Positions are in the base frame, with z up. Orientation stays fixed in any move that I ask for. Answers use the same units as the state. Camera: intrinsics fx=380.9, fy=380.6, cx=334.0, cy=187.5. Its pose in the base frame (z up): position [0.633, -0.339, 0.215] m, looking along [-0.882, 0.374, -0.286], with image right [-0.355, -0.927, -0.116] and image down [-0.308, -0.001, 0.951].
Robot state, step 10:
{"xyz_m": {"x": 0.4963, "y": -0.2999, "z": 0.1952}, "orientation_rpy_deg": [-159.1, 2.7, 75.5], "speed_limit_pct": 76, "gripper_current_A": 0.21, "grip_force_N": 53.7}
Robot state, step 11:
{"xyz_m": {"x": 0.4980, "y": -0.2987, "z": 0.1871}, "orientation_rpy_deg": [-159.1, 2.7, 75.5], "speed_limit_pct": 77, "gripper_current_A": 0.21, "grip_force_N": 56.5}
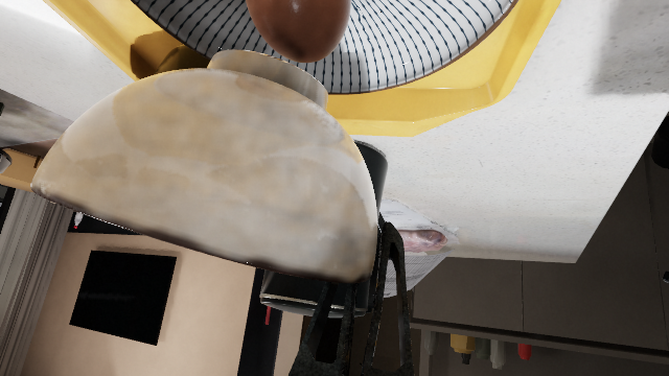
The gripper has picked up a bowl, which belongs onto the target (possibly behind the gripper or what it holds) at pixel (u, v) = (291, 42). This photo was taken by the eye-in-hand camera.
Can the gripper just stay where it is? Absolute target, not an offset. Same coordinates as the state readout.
{"x": 0.4980, "y": -0.2987, "z": 0.1871}
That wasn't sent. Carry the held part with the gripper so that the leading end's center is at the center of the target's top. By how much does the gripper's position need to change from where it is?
{"x": 0.0011, "y": -0.0067, "z": -0.0151}
